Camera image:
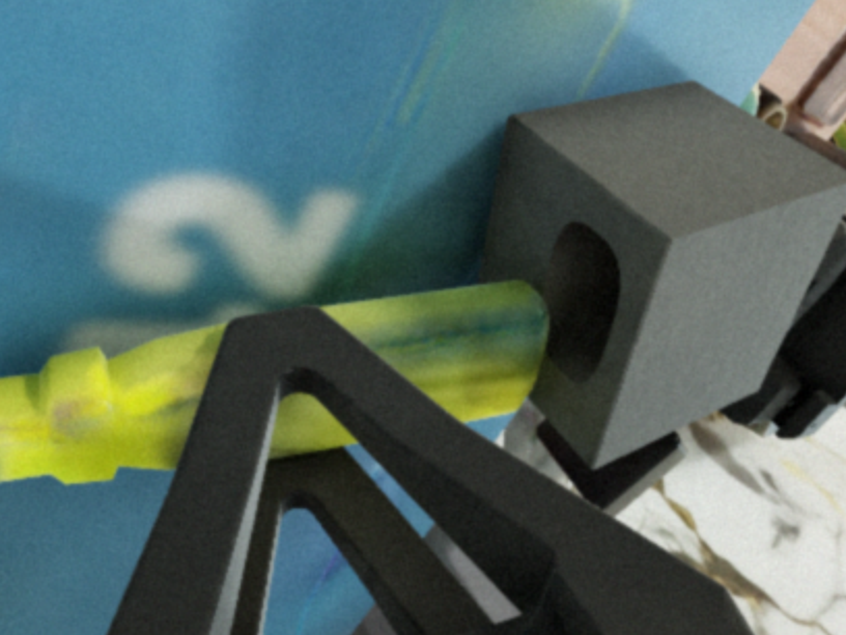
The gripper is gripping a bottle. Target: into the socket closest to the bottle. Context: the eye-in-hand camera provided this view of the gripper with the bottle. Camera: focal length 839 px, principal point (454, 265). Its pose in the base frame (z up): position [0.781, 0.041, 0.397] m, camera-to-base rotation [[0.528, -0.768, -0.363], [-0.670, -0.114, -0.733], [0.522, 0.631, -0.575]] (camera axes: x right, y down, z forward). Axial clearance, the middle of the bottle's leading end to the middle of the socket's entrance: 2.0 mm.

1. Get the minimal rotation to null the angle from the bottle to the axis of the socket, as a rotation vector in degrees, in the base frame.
[10, 5, 1]
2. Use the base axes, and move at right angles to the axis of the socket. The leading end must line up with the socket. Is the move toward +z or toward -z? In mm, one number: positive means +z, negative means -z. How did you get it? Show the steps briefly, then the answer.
Move toward the bottom of the picture ≈ -3.8 mm, along [-0.50, -0.25, 0.83]
Move further from the camera ≈ -15.3 mm, along [-0.74, -0.37, -0.56]
z: -3.8 × 0.83 + -15.3 × -0.56 = 5.4 mm
=> 5.4
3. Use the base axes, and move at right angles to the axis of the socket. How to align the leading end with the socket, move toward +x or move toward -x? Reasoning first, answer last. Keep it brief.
Move toward the bottom of the picture ≈ -3.8 mm, along [-0.50, -0.25, 0.83]
Move further from the camera ≈ -15.3 mm, along [-0.74, -0.37, -0.56]
x: -3.8 × -0.5 + -15.3 × -0.74 = 13.2 mm
=> +x
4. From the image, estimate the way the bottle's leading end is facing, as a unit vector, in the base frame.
[0.43, -0.88, 0.19]
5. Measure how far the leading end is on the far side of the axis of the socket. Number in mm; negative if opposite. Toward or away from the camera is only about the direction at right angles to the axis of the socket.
15.3
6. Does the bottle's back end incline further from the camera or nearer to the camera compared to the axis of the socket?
further
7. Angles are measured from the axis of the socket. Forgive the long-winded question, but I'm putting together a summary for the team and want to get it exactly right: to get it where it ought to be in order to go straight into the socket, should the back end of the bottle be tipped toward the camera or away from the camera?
Toward
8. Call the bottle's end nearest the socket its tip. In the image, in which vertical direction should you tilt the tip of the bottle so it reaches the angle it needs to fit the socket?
Up
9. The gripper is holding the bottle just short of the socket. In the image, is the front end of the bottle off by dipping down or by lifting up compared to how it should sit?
down
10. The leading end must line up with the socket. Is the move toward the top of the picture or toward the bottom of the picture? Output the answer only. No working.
up
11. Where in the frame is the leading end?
(529, 344)
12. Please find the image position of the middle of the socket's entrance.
(576, 305)
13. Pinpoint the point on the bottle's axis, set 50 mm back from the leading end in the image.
(259, 388)
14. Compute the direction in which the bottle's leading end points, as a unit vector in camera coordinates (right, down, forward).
[0.92, -0.11, 0.38]
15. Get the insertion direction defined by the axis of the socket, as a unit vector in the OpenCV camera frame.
[0.84, -0.24, 0.49]
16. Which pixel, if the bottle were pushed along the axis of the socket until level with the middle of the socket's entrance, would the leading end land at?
(538, 341)
